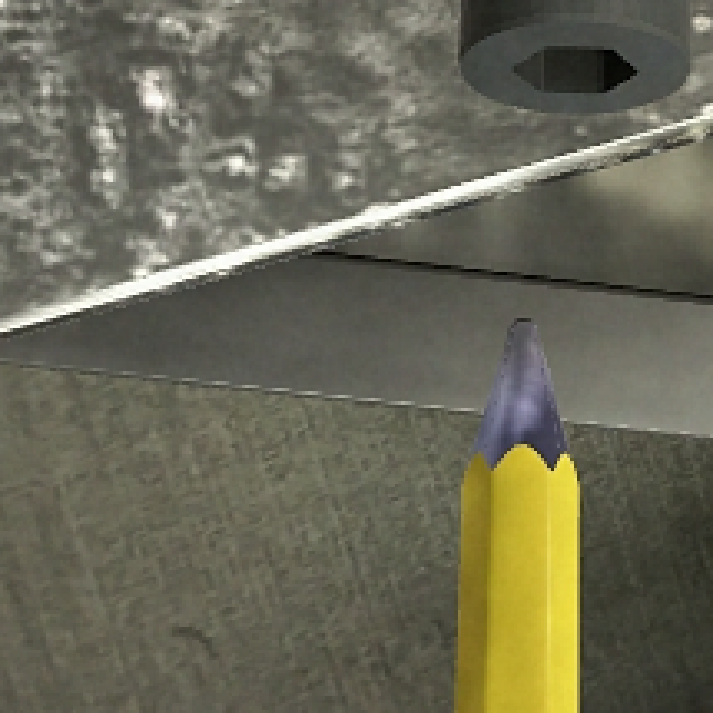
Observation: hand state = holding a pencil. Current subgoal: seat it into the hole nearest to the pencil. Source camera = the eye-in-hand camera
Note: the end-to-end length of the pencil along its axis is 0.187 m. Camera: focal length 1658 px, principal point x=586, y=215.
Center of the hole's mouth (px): x=575, y=71
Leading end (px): x=523, y=321
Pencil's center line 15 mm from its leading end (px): x=519, y=535
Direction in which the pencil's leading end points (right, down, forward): [0.00, -0.90, 0.44]
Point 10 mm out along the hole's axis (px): x=574, y=205
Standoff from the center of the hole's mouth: 17 mm
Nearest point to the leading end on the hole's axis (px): x=573, y=309
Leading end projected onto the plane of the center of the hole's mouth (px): x=527, y=89

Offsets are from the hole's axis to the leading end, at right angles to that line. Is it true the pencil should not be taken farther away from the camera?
Yes

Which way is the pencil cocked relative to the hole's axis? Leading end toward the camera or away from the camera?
Away

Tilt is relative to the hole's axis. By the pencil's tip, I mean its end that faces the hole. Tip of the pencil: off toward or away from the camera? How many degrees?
Away, 7°
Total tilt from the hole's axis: 7 degrees
